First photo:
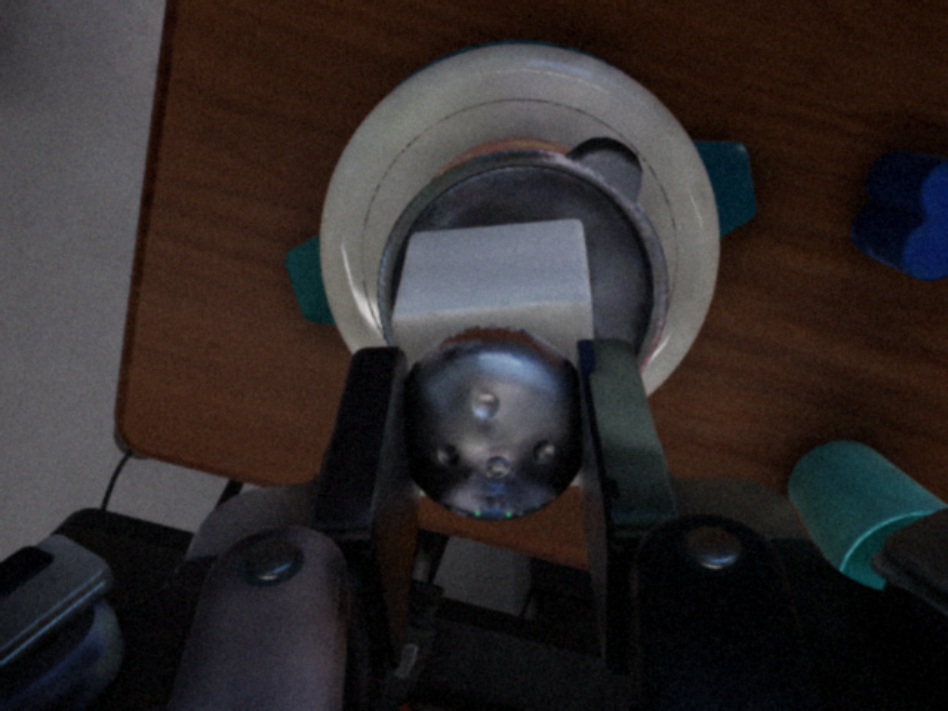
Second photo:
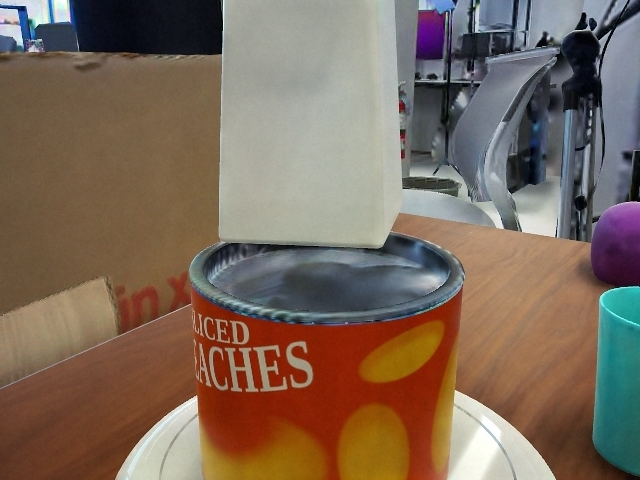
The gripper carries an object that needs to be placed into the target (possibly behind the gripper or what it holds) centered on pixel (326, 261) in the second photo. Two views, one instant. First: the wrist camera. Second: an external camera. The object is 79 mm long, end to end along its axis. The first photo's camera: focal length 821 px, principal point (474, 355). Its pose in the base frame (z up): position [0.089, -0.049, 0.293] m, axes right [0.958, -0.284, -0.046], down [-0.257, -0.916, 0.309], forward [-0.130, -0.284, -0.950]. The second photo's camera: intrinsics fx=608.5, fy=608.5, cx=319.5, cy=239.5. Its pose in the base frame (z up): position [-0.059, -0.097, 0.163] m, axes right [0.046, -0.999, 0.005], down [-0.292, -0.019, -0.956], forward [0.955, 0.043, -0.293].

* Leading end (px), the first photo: (501, 308)
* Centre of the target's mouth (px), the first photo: (521, 299)
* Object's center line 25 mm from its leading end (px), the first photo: (499, 338)
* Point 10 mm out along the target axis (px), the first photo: (522, 310)
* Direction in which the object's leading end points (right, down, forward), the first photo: [0.05, -0.27, 0.96]
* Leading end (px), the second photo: (318, 224)
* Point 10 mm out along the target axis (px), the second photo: (326, 220)
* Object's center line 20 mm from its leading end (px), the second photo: (315, 136)
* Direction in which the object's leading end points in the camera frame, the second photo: [0.03, 0.96, 0.28]
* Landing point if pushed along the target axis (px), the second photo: (318, 266)
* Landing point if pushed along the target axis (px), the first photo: (502, 296)
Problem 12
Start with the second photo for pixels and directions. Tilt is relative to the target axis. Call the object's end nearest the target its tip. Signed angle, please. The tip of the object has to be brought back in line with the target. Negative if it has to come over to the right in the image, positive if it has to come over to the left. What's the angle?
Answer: 2°
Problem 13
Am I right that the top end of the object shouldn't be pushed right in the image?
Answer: No
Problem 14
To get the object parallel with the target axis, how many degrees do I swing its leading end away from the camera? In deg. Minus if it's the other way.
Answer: 0
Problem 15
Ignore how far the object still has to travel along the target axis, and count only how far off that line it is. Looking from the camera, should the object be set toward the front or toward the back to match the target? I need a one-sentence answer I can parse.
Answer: It should be set toward the back.
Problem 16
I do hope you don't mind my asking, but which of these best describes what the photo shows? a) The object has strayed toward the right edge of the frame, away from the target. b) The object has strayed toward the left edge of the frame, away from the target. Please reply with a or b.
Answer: b
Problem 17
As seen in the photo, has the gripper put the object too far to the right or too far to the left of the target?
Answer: It has put it too far to the left.
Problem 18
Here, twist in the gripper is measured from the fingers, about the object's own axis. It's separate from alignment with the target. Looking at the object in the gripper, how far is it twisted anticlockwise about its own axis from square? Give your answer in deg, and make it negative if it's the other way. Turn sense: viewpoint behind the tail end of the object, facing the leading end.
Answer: +2
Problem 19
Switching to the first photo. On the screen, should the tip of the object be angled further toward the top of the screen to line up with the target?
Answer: Yes
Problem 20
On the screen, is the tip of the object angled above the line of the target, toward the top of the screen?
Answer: No
